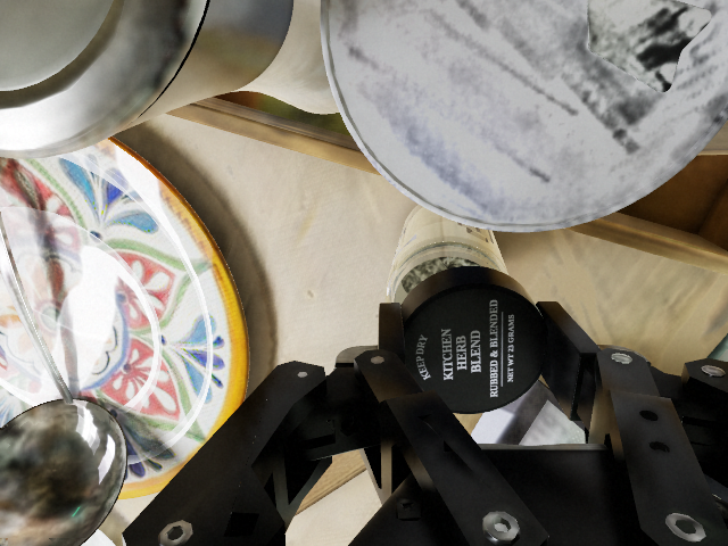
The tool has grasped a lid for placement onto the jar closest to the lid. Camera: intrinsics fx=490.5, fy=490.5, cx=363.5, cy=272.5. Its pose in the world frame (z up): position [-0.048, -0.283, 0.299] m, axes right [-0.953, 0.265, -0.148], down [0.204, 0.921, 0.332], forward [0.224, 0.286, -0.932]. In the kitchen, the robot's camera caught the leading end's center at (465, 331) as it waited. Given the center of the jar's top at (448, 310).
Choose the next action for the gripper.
Swing the lid's tail end 7 degrees left and 4 degrees toward the camera, pivoting on its leading end. Move the lid 5 mm left and 6 mm toward the camera. Then push it straight on.

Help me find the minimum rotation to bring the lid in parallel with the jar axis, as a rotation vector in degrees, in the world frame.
[5, 6, 0]

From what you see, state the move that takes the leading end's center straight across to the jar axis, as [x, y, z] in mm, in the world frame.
[4.4, -6.4, 0.0]

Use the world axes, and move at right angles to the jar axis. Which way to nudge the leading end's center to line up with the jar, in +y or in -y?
-y
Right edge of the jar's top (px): (513, 307)
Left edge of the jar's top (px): (386, 314)
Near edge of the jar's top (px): (443, 250)
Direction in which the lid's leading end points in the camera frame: [0.02, -0.39, 0.92]
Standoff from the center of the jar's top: 5 mm
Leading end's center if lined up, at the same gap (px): (448, 317)
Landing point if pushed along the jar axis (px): (464, 324)
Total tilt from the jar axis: 8 degrees
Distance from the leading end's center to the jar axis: 8 mm
